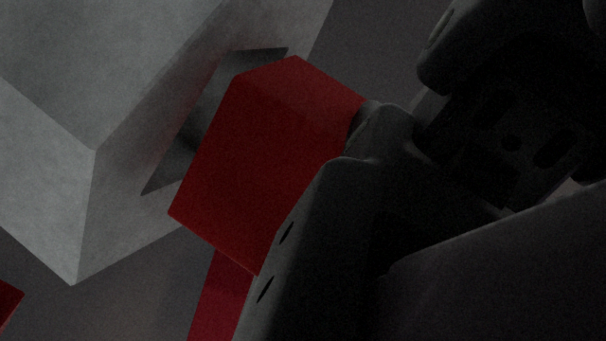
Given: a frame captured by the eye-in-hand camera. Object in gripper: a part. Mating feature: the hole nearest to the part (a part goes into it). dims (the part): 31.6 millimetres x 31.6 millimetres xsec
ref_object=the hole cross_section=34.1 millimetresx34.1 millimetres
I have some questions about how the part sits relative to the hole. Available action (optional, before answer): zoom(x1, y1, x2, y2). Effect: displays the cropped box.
zoom(30, 0, 370, 340)
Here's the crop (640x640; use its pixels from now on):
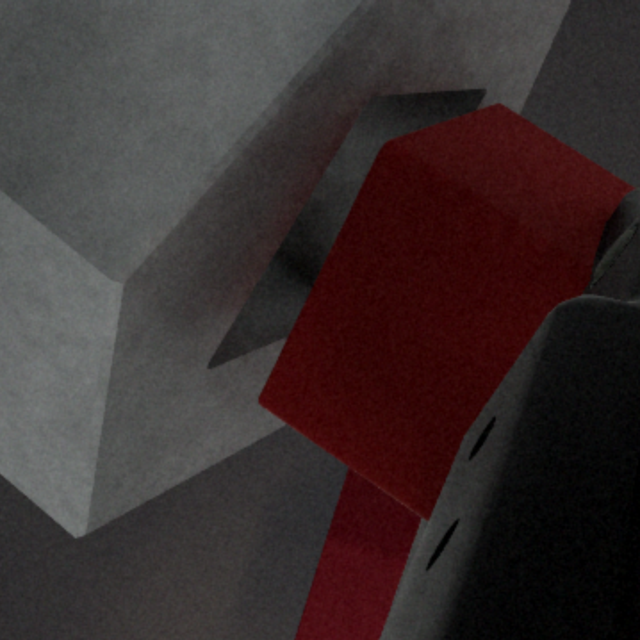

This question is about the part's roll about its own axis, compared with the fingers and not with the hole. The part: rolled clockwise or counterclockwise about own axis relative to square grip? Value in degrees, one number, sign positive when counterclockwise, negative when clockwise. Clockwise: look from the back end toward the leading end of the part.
9

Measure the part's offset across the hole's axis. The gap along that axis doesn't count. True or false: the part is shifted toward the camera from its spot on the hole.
True

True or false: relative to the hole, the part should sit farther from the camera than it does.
True

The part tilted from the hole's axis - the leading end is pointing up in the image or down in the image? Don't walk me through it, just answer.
down

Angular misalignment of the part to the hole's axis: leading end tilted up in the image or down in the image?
down

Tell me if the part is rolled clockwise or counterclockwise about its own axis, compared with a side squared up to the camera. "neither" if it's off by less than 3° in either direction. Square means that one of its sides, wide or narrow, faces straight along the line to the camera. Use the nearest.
counterclockwise

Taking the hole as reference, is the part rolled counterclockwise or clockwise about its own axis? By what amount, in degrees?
counterclockwise, 5°

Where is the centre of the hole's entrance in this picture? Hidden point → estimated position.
(356, 220)

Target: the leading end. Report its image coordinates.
(384, 244)

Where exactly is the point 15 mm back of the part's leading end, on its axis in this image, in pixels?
(500, 321)

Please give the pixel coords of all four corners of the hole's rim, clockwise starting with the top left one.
(370, 96), (489, 88), (345, 312), (203, 372)

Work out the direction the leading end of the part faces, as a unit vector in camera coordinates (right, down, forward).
[-0.83, -0.54, 0.15]

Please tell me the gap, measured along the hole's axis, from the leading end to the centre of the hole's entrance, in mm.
5.2 mm

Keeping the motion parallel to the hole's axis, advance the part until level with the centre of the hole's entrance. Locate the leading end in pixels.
(346, 215)
